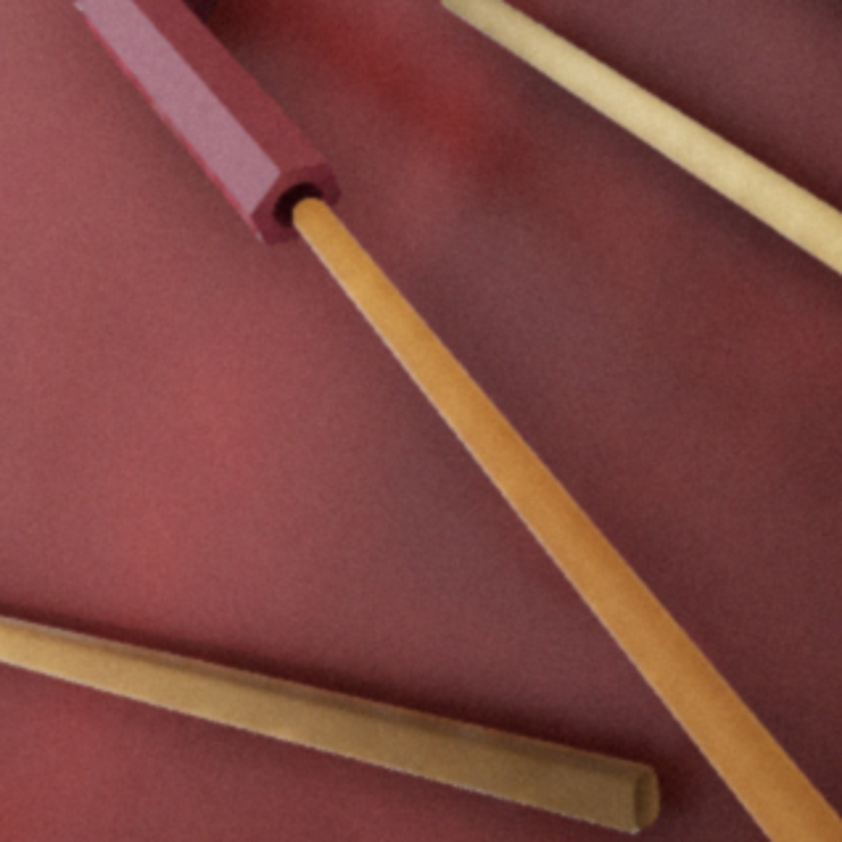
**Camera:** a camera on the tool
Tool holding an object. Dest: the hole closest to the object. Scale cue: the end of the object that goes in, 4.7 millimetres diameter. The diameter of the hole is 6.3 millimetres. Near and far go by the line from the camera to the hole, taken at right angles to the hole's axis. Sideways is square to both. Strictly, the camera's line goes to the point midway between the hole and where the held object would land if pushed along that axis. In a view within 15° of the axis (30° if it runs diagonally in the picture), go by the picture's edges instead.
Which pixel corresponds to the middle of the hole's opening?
(297, 204)
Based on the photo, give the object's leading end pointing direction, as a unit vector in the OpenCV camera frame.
[-0.45, -0.60, 0.66]
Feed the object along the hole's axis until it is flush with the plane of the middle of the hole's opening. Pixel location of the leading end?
(301, 204)
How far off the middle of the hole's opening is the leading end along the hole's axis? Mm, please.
0.7 mm
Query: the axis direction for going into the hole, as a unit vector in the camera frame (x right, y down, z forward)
[-0.45, -0.55, 0.71]
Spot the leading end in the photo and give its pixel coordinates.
(304, 207)
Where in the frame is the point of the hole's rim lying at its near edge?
(285, 190)
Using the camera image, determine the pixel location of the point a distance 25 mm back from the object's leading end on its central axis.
(426, 359)
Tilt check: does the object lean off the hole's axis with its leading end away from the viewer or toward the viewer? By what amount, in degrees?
toward, 3°
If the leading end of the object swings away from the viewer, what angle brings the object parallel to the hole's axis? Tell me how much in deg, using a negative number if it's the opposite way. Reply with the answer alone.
3
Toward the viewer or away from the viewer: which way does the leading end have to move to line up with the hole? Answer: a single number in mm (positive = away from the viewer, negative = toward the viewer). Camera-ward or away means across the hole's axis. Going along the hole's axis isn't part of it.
-0.5
